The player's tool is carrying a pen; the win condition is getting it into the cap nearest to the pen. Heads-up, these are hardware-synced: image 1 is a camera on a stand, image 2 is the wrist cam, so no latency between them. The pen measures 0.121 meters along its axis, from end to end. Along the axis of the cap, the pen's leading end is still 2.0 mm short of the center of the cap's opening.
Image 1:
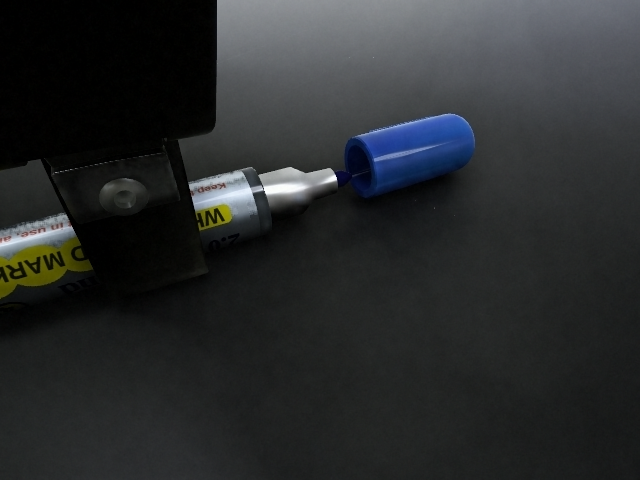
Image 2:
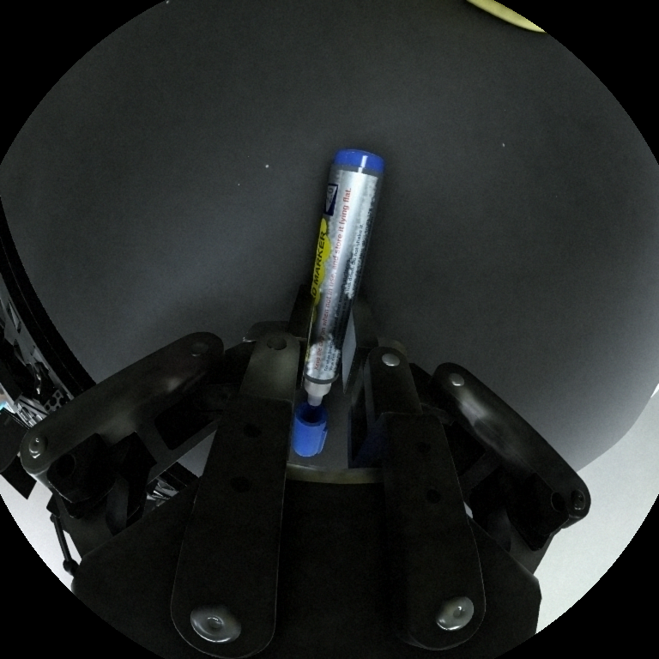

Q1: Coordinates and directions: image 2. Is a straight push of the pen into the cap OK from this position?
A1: Yes. It's lined up and straight, so push it straight in.
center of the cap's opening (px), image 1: (359, 168)
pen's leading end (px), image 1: (351, 175)
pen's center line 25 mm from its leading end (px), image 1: (268, 198)
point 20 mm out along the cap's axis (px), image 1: (293, 186)
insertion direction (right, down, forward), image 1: [0.90, -0.30, 0.32]
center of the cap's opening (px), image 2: (311, 413)
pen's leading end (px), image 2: (313, 408)
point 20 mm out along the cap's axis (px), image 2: (315, 387)
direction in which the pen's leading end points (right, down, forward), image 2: [-0.16, 0.83, 0.53]
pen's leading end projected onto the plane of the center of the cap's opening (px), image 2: (312, 410)
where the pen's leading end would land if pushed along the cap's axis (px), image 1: (357, 173)
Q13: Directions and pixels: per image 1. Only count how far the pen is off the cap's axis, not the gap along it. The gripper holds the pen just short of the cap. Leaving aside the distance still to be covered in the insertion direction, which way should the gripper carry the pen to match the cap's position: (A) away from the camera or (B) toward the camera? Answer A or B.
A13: B
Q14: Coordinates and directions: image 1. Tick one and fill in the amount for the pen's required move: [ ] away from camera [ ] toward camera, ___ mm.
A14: Toward camera, 2 mm
